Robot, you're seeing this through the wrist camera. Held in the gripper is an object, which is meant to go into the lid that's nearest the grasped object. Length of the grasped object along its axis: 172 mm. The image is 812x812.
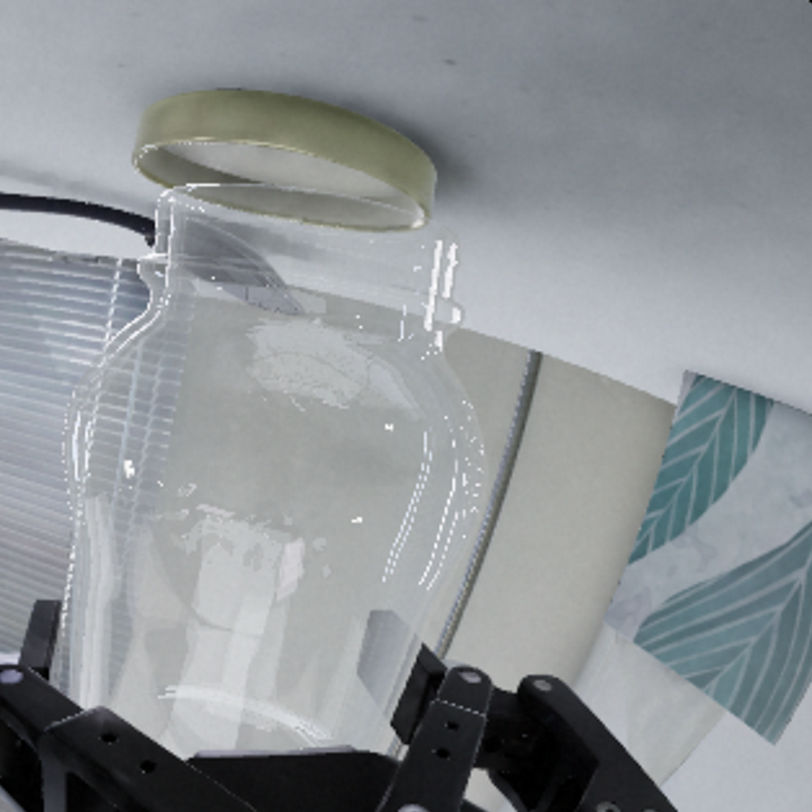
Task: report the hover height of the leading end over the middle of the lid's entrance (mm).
7 mm

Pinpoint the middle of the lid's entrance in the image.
(280,191)

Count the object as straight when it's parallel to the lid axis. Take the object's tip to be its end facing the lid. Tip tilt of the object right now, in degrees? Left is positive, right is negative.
+3.9°

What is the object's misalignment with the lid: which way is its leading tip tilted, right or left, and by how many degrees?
Left, 3.9 degrees

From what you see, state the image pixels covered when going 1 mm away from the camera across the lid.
1.0

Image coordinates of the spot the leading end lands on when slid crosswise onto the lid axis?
(276,219)

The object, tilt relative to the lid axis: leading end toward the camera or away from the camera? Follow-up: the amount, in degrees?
Toward, 4.2°

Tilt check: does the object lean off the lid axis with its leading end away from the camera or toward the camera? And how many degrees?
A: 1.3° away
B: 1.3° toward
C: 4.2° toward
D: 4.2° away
C

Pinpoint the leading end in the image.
(309,212)

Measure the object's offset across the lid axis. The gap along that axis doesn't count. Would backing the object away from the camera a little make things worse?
No

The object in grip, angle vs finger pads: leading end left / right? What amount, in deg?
Right, 1.1°
